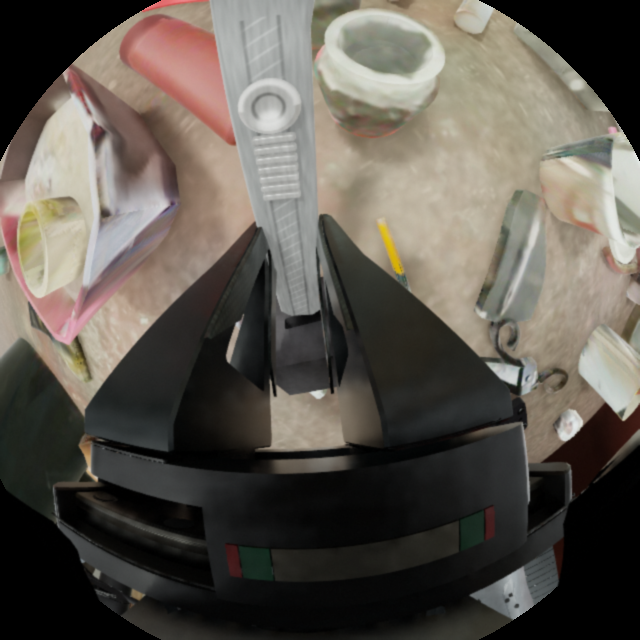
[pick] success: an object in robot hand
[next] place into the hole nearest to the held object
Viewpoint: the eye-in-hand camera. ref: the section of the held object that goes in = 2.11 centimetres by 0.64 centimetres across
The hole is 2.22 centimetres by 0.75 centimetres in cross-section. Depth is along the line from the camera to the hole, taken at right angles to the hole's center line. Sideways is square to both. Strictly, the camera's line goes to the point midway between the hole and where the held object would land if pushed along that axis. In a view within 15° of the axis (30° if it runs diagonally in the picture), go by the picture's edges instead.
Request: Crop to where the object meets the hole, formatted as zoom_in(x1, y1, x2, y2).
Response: zoom_in(180, 170, 340, 330)
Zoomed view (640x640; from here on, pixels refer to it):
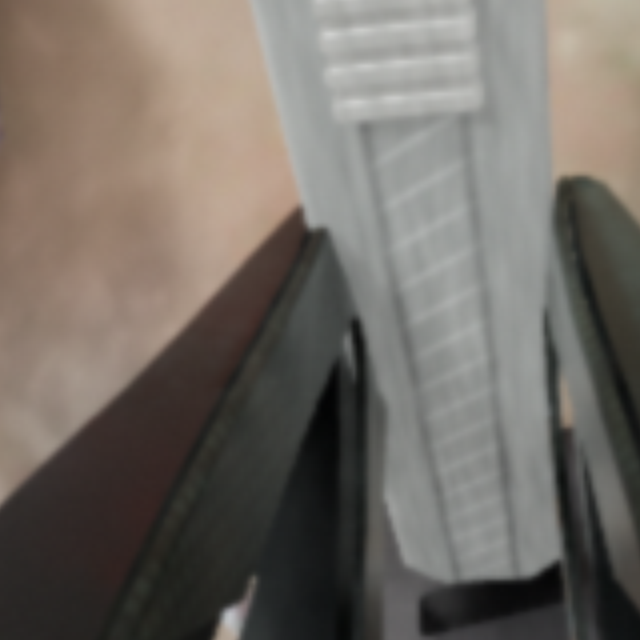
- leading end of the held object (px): (487, 563)
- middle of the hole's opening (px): (495, 596)
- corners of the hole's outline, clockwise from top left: (419, 594), (571, 554), (577, 598), (418, 638)
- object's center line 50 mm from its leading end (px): (445, 281)
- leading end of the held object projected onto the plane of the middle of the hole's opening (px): (496, 577)

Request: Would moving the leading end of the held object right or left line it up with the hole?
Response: left

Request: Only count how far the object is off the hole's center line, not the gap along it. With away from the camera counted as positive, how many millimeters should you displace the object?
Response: -2.8 mm

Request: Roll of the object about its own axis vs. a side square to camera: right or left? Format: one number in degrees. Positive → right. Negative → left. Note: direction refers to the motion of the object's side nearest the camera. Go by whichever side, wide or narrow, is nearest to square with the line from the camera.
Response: -6

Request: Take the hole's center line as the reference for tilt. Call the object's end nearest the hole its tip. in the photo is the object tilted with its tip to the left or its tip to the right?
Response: left

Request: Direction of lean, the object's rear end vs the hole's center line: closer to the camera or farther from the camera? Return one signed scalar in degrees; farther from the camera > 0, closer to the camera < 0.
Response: -13
